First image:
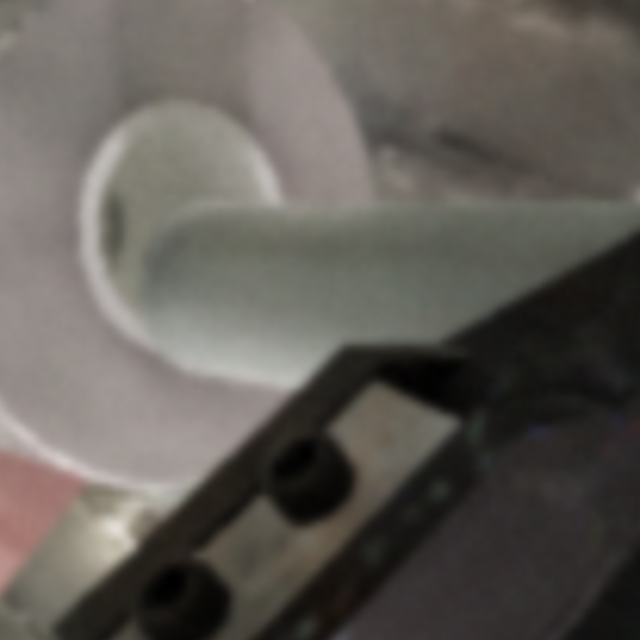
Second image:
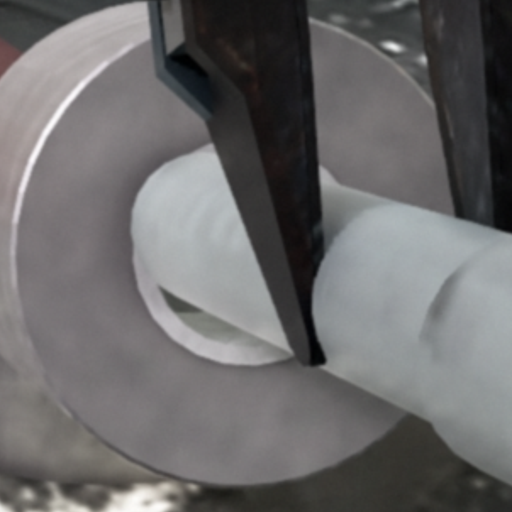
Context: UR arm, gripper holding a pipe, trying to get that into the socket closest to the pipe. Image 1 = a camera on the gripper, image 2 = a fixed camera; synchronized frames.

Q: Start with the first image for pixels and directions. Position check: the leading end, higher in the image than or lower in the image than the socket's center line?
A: lower
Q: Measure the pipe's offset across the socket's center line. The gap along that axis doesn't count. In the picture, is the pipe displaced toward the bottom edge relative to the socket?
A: Yes
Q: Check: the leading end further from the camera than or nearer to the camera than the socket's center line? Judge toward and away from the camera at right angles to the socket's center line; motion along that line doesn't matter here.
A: further
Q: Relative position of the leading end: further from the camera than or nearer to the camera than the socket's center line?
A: further
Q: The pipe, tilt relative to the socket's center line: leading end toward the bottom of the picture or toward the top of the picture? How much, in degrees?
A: down, 0.6°
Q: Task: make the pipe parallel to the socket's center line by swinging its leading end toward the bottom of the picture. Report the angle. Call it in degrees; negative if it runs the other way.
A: -0.6
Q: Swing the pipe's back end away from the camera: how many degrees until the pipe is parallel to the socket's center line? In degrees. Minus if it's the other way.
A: 0.7
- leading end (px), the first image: (203, 287)
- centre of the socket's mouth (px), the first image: (187, 229)
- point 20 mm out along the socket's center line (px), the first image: (284, 232)
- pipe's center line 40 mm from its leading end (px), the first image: (421, 303)
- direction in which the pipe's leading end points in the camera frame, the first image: [-0.68, -0.03, 0.74]
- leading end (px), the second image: (208, 227)
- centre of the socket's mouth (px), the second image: (249, 251)
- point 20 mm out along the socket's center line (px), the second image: (287, 267)
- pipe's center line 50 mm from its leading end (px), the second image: (312, 266)
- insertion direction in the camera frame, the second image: [-0.23, -0.11, 0.97]
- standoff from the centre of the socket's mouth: 2.2 mm
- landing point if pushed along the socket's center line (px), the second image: (204, 225)
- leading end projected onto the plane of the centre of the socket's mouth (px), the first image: (193, 286)
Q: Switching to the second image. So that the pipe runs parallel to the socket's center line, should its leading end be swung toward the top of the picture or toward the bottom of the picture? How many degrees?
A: up, 0.1°
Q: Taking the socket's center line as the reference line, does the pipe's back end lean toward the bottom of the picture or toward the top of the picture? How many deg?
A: up, 0.1°
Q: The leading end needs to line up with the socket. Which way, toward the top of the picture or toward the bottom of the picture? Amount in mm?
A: down, 3.8 mm
